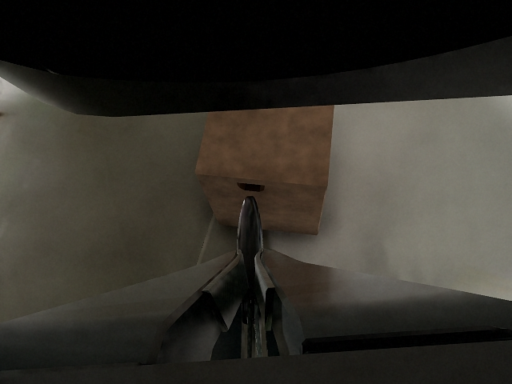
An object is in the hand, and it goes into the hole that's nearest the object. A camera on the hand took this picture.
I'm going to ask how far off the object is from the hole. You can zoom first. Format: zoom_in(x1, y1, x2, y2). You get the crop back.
zoom_in(180, 160, 320, 300)
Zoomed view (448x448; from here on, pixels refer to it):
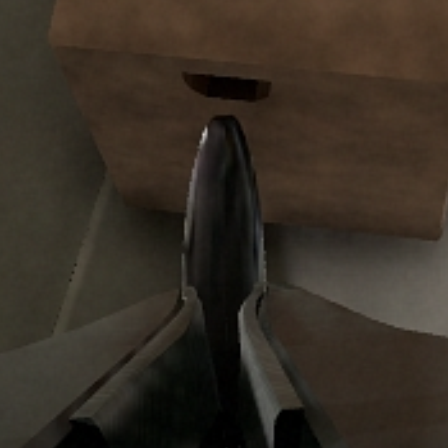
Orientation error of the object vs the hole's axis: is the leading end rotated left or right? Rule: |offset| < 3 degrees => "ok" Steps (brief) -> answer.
Leading end at [225, 126]
20 mm back along its center line: [224, 308]
If it were straight, that would be at [193, 326]
The difference has a component of 27.9 px right
At about 11.09 px/mm, that's 27.9 / 11.09 = 2.5 mm
Its rear end leans asin(2.5 / 20) = 7° that way, so its leading end points left
Answer: left
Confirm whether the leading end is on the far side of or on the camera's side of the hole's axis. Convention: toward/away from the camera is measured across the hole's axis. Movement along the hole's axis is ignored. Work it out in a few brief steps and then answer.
Leading end at [225, 126], hole at [228, 88]
Gap along the axis ≈ 2.7 mm
Pushed straight in, it lands at [229, 101]
Its miss has a component of 13.0 px away from the camera
Scale that way ≈ 4.07 px/mm
Offset = 13.0 / 4.07 = 3.2 mm
Answer: far side
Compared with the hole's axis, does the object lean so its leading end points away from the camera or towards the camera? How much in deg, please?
away, 15 degrees
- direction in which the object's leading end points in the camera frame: [-0.01, -0.79, 0.61]
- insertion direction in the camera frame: [0.14, -0.91, 0.39]
